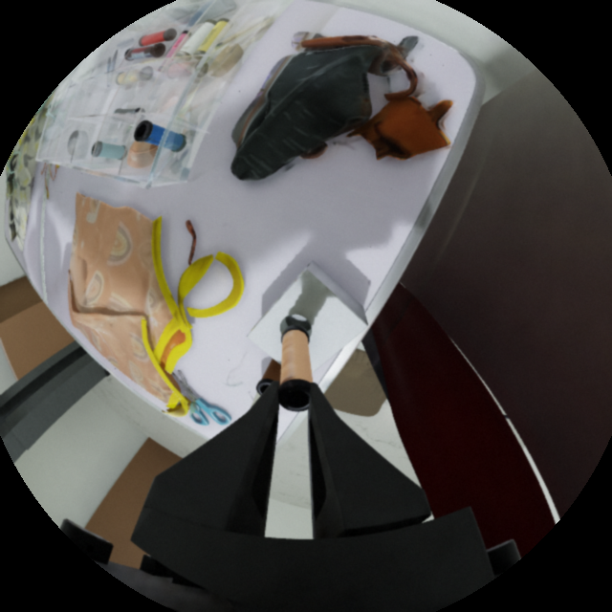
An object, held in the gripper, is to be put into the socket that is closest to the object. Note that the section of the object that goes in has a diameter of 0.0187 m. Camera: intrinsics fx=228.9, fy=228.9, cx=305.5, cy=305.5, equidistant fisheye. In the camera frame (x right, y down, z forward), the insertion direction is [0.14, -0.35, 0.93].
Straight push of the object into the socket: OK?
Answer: Not yet. Tilt the object's tail end 9.5 deg left, pivoting on its leading end. Then slide it straight in.
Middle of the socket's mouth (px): (295, 329)
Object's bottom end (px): (295, 336)
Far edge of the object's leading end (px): (290, 348)
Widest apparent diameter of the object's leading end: 28 px
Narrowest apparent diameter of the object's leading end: 24 px
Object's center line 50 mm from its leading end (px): (294, 389)
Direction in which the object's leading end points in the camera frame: [-0.03, -0.39, 0.92]
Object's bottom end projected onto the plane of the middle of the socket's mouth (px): (298, 329)
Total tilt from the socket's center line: 9.6 deg
